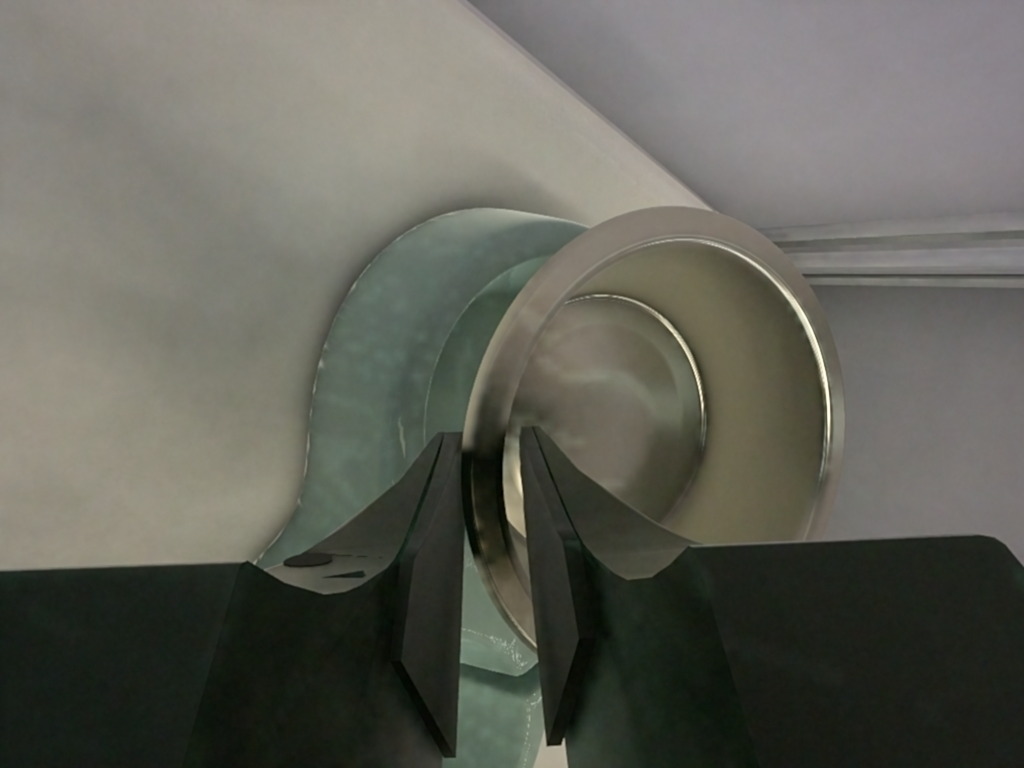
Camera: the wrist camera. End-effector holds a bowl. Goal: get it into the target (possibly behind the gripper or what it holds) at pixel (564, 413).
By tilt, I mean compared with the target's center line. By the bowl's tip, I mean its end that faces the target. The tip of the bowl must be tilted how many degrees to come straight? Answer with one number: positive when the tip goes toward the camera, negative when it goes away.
+11.9°

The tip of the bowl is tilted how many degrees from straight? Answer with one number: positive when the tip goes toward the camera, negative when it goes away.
-11.9°

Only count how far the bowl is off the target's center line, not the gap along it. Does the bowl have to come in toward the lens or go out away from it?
out

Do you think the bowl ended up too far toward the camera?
Yes

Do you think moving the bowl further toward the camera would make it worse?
Yes

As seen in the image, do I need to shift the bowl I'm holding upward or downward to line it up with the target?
upward

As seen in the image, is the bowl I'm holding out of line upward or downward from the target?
downward

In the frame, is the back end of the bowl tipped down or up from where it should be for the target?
up

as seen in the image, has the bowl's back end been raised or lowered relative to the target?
it's been raised.
